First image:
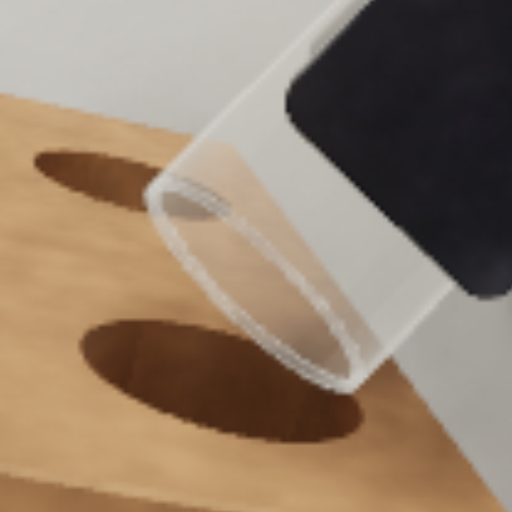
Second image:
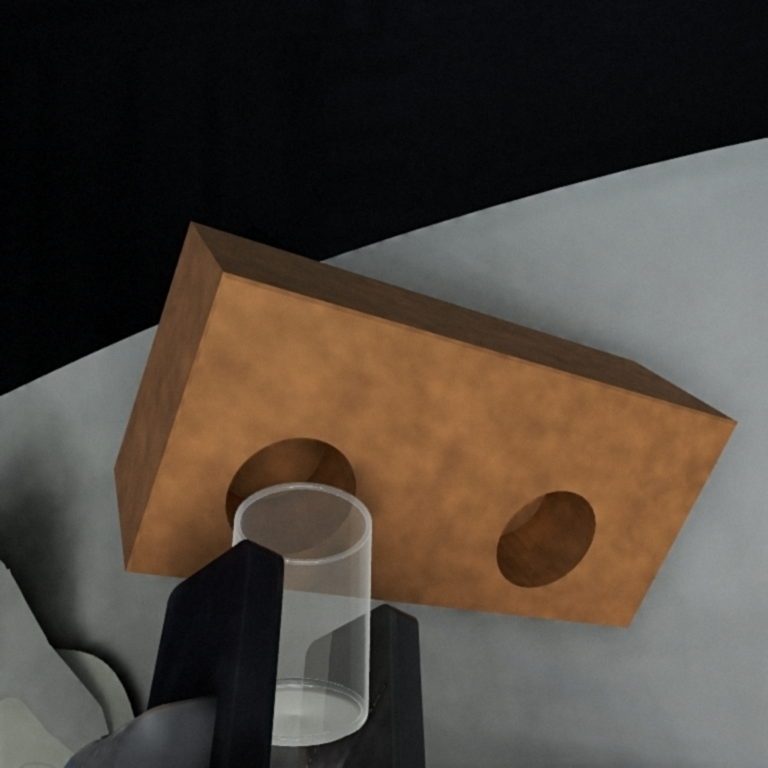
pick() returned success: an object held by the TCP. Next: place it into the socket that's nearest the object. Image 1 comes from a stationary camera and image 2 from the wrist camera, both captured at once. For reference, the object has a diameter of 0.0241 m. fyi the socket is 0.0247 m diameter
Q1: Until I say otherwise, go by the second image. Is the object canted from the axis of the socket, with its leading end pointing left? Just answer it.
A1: No
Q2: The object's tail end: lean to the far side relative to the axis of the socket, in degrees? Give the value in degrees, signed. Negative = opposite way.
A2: 16
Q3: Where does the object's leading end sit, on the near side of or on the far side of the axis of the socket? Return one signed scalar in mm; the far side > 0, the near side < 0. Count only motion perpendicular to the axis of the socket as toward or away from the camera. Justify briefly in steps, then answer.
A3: The second image: leading end at (303, 523), socket at (292, 497)
The first image: leading end at (253, 287), socket at (222, 377)
Let g be the gap along the axis, d the offset away from the second image's camera, and s the offset to the right in the second image
s ≈ -0.3 mm
In the second image it looks 5.0 mm out along the axis: 0.56 g + 0.83 d = 5.0
In the first image it looks 7.9 mm out along the axis: 0.94 g + 0.28 d + 0.18 s = 7.9
Solving: g = 8.3 mm, d = 0.4 mm
So: 0.4
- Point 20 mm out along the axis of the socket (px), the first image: (286, 153)
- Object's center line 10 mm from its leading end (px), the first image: (336, 202)
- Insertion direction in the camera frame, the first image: [-0.26, 0.94, 0.21]
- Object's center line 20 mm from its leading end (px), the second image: (298, 629)
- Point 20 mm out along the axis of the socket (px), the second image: (322, 559)
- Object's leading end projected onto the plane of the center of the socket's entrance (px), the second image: (291, 499)
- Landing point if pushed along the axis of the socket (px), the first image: (226, 378)
